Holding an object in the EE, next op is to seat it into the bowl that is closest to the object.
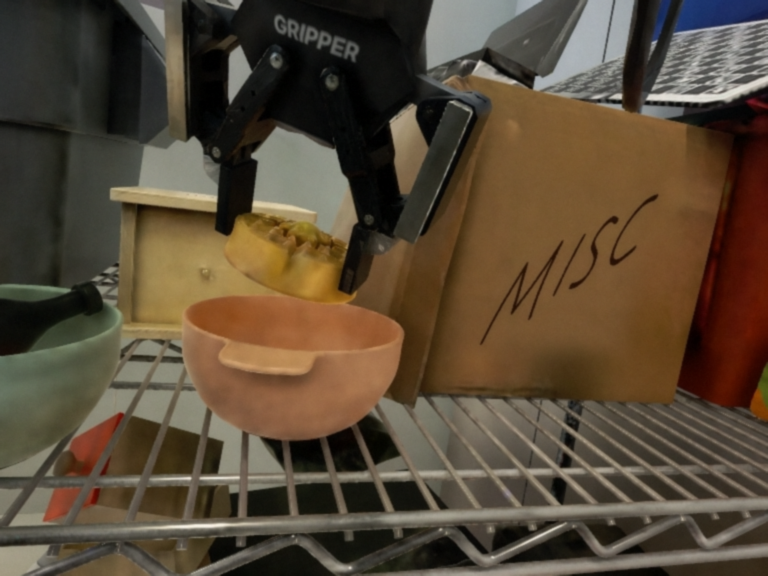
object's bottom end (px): [290, 274]
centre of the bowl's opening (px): [297, 318]
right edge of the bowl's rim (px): [398, 326]
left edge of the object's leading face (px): [224, 252]
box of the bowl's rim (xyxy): [187, 295, 399, 350]
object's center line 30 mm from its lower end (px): [309, 224]
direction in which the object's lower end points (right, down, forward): [-0.37, 0.89, 0.26]
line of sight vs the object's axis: 73°
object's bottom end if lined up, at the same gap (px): [302, 276]
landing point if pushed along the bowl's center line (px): [286, 316]
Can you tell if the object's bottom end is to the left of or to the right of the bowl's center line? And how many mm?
left, 6.2 mm
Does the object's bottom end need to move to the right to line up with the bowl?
yes
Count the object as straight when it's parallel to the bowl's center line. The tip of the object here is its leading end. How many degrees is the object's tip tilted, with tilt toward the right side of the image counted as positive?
-13°
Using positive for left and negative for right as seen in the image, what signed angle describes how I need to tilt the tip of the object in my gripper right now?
-13°
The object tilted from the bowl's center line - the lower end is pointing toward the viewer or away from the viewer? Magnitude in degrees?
away, 9°
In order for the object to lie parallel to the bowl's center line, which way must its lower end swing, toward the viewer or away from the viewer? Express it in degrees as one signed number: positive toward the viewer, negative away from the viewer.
+9
